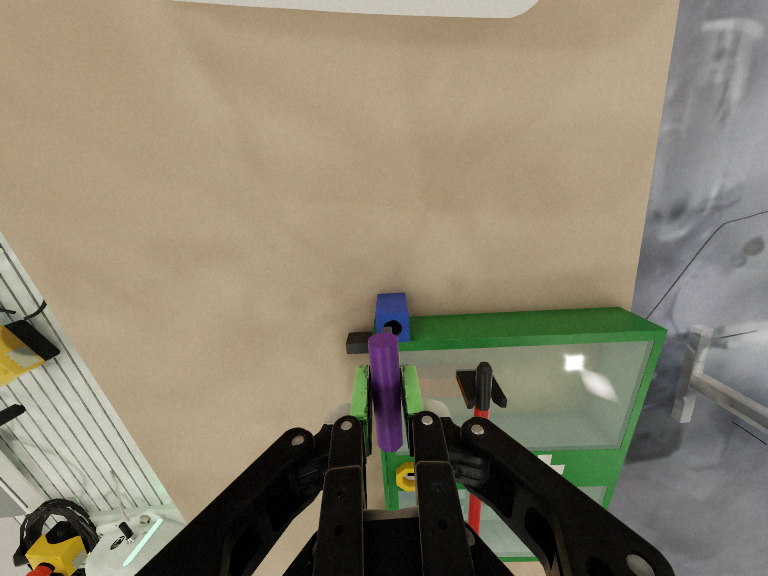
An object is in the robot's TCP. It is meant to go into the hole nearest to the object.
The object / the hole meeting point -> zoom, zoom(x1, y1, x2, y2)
zoom(350, 270, 450, 370)
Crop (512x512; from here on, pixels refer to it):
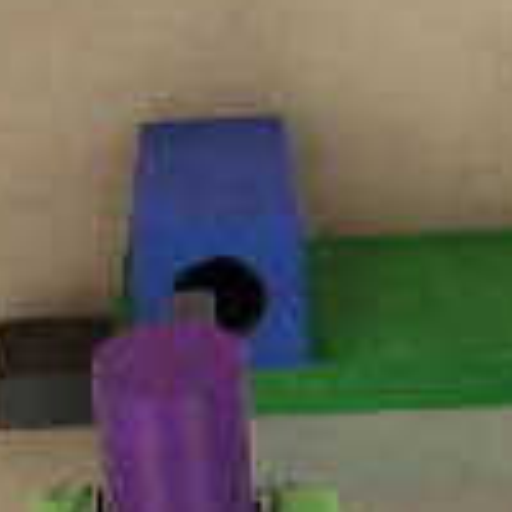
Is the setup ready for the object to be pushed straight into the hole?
Not yet. Shift the object 4.7 mm right and 2.7 mm to the far side. Then guide it straight in.
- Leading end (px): (190, 307)
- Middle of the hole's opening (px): (218, 300)
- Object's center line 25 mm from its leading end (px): (189, 391)
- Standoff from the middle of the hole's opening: 7.4 mm
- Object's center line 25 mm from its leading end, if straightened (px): (189, 392)
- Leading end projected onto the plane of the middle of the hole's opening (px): (190, 285)
